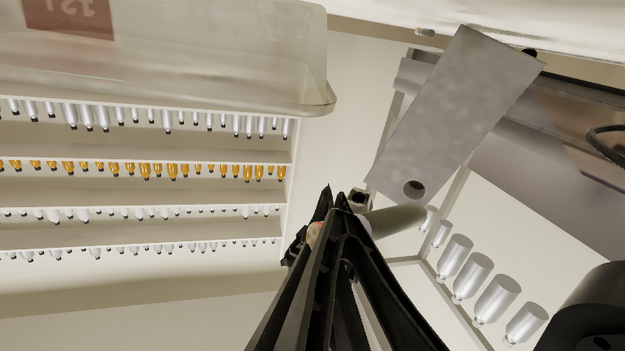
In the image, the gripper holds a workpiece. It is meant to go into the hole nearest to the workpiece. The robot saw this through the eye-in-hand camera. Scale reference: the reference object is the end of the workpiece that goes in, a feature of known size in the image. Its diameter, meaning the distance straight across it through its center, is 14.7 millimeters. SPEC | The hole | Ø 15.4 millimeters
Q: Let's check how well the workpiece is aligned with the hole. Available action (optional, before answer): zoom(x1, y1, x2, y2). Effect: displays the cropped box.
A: zoom(370, 170, 510, 310)
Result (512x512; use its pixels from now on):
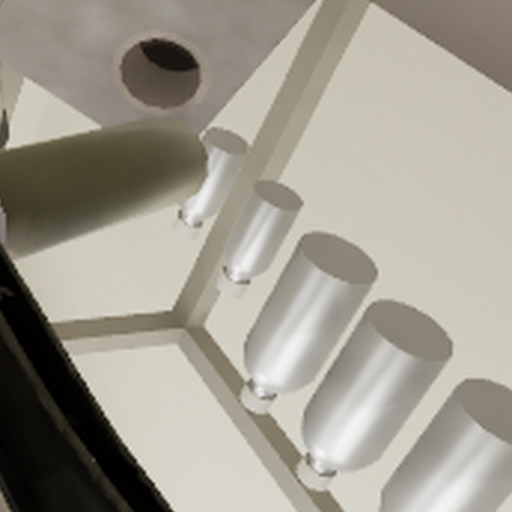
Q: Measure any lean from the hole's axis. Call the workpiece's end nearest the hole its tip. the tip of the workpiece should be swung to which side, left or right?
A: left
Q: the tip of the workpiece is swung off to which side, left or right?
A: right
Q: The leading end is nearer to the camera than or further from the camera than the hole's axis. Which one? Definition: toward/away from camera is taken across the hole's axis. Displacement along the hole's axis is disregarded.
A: Nearer
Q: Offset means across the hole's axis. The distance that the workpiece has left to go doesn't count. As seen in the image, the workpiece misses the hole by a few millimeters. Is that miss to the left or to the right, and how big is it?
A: To the right, 7 mm
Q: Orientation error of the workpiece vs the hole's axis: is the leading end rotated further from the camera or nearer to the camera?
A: Further
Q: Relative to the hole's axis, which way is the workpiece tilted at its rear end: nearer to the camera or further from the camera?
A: Nearer
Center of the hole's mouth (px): (159, 73)
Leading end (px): (168, 158)
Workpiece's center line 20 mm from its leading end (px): (104, 176)
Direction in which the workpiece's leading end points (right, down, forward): [0.74, -0.04, 0.68]
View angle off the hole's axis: 27.4 degrees
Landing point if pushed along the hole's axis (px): (202, 69)
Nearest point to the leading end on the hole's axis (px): (119, 161)
